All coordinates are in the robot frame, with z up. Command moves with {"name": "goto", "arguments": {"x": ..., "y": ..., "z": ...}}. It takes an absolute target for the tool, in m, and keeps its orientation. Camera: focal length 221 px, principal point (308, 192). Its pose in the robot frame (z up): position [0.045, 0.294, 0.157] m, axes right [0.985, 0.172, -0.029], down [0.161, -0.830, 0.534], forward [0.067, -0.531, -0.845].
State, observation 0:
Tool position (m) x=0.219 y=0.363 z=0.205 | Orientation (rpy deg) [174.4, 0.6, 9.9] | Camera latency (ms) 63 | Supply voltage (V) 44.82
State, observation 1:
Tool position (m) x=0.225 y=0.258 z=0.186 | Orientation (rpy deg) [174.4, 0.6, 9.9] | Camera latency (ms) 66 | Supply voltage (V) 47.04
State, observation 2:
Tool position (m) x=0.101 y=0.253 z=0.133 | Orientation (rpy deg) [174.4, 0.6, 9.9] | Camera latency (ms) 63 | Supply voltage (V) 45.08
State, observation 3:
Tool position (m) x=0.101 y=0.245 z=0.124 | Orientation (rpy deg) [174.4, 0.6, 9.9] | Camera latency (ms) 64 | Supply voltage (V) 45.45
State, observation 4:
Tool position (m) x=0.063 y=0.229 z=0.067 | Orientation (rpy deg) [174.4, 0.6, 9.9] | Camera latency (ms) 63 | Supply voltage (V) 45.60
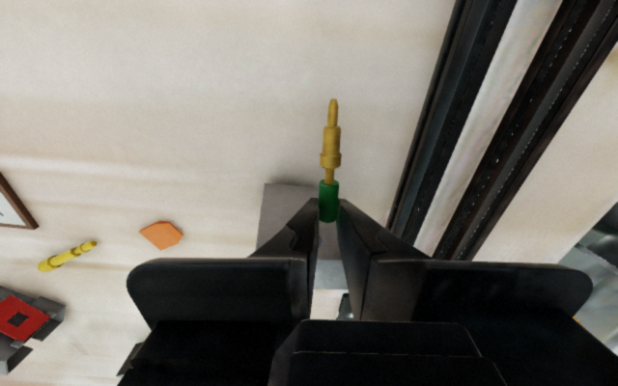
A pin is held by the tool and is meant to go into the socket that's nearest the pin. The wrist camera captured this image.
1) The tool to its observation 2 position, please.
{"name": "goto", "arguments": {"x": 0.101, "y": 0.253, "z": 0.133}}
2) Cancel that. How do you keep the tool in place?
{"name": "goto", "arguments": {"x": 0.063, "y": 0.229, "z": 0.067}}
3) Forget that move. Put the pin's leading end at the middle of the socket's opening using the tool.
{"name": "goto", "arguments": {"x": 0.059, "y": 0.207, "z": 0.061}}
